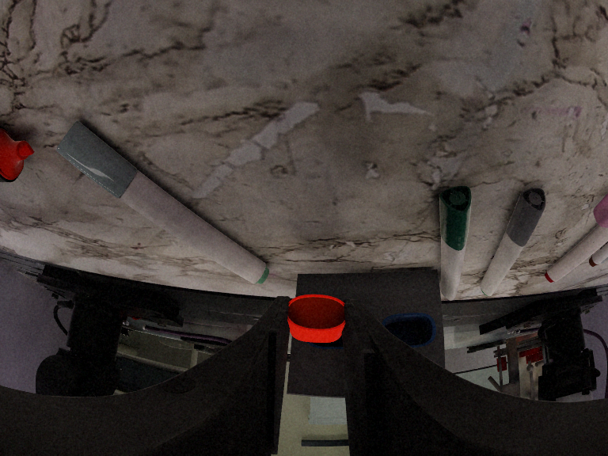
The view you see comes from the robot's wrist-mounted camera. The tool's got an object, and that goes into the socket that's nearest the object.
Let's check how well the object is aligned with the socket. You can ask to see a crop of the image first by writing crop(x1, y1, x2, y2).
crop(250, 250, 380, 380)
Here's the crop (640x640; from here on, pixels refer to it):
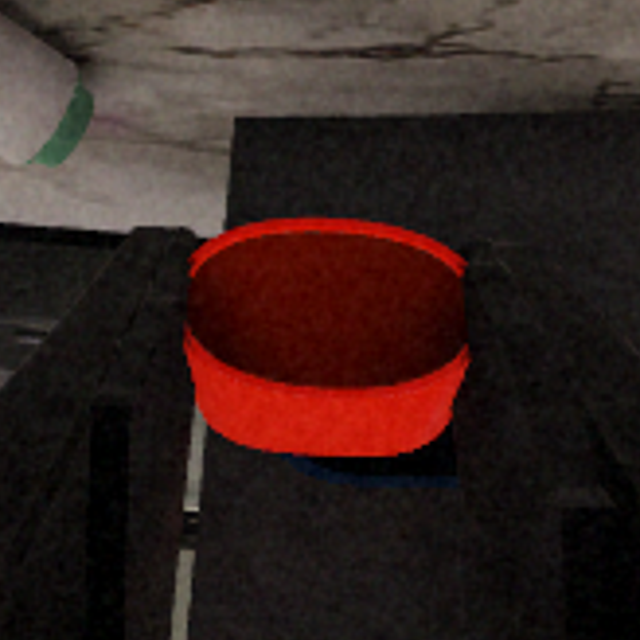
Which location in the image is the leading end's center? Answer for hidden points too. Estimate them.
(325, 376)
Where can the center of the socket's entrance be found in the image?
(404, 402)
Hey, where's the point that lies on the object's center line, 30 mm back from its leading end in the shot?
(329, 308)
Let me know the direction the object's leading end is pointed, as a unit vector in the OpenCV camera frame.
[0.03, 0.52, 0.85]
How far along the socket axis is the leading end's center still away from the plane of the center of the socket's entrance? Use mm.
Can't tell exactly when looking along the axis: roughly 14 to 31 mm. A side view would settle it.
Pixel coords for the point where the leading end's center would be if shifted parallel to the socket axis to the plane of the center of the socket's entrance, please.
(349, 402)
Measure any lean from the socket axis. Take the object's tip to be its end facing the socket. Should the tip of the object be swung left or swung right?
It should be swung right.
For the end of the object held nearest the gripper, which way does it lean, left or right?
right
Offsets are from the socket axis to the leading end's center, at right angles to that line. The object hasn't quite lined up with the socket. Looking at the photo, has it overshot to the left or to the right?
It has overshot to the left.
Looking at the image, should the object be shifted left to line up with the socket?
No
